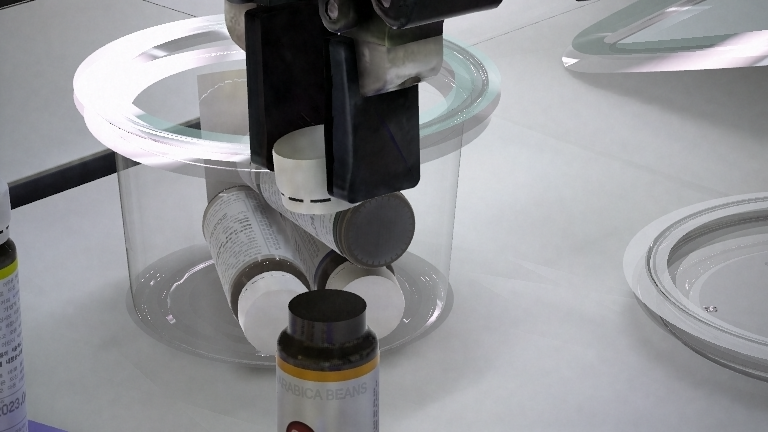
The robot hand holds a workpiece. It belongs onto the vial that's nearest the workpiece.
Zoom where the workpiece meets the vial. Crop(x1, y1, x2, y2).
crop(190, 110, 470, 390)
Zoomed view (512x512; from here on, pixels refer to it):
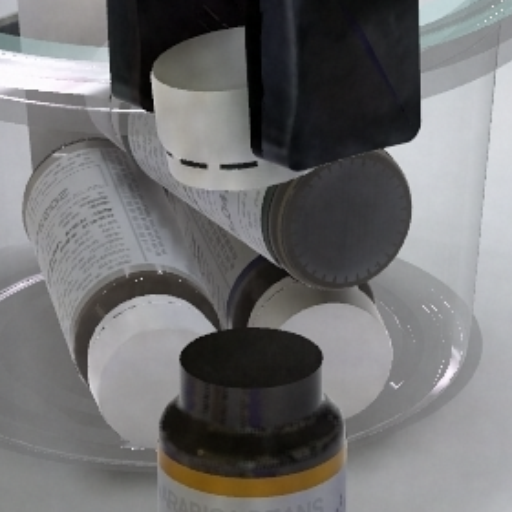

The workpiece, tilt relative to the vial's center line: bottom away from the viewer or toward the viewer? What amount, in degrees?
0 deg

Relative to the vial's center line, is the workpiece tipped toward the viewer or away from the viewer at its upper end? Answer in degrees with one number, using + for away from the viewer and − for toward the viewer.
0

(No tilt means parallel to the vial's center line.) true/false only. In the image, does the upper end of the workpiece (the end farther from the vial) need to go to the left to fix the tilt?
false
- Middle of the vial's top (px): (251, 357)
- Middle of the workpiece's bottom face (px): (251, 157)
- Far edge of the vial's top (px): (251, 326)
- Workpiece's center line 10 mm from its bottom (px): (239, 82)
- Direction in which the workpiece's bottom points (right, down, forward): [0.13, 0.91, 0.39]
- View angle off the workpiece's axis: 67 deg
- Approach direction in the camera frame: [-0.01, 0.92, 0.39]
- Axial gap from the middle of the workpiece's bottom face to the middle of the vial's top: 27.5 mm
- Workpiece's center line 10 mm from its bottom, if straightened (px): (251, 81)
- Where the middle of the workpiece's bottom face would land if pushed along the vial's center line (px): (251, 358)
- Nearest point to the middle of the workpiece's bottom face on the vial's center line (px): (250, 155)
